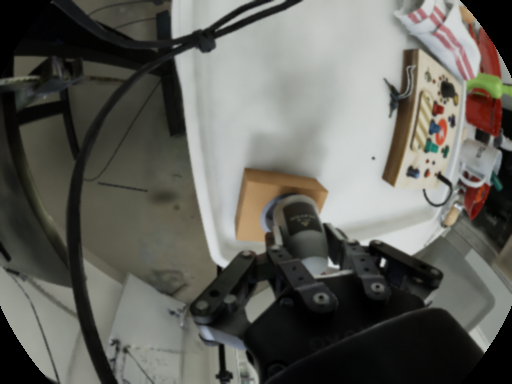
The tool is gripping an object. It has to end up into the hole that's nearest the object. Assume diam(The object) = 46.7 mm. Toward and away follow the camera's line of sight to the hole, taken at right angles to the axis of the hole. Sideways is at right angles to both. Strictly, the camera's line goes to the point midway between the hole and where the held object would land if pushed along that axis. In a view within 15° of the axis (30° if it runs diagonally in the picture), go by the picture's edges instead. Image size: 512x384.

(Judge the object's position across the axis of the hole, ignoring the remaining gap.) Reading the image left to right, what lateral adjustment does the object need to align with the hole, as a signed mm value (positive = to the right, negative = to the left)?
-9 mm

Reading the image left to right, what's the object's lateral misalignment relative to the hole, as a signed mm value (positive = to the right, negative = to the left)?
+9 mm

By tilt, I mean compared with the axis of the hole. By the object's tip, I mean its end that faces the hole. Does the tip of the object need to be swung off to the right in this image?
No.

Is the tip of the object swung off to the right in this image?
Yes.

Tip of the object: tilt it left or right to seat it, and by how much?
Left by 7°

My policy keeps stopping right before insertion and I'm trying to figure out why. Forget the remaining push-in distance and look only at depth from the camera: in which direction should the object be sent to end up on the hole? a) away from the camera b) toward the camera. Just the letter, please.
a
